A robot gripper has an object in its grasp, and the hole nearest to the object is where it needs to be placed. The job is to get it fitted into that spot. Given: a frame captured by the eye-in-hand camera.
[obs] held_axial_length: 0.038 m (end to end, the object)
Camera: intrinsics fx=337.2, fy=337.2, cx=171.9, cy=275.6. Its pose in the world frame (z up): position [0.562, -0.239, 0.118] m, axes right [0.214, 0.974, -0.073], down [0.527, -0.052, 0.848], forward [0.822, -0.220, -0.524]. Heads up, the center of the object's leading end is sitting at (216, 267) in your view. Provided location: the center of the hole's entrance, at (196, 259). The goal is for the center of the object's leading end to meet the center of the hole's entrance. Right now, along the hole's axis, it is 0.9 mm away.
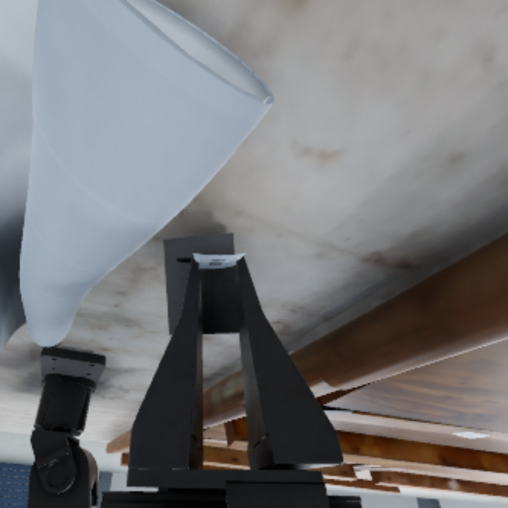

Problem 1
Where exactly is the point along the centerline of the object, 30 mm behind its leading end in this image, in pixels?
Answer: (220, 258)
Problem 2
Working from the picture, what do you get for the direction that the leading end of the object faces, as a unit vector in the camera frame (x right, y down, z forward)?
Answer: [0.08, 0.10, 0.99]
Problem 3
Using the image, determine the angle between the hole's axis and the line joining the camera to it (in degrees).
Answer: 9.3°
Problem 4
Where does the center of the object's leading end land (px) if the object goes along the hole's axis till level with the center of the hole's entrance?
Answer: (216, 267)
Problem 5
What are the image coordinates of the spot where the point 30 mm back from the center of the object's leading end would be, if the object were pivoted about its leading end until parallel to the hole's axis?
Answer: (209, 265)
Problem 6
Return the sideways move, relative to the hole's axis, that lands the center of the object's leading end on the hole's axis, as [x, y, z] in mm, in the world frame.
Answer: [-2.3, -9.7, -3.7]
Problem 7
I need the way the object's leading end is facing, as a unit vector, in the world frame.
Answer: [0.88, -0.14, -0.44]
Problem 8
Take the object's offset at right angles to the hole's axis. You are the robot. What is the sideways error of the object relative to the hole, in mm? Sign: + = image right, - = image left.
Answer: +9.9 mm
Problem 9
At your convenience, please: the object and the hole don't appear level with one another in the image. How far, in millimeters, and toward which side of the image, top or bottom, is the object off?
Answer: Toward the bottom, 3.9 mm
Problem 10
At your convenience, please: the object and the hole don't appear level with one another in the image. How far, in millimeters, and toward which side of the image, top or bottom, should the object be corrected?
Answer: Toward the top, 3.9 mm
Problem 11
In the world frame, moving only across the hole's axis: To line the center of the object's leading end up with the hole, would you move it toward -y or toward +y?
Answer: -y
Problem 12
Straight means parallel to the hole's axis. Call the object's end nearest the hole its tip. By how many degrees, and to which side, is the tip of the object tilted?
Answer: 7.9° to the left
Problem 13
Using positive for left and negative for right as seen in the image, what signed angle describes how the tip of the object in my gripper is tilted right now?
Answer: 7.9°
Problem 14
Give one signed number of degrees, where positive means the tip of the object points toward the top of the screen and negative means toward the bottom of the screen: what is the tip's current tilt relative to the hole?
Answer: -5.2
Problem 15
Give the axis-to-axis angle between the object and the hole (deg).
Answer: 9.5°
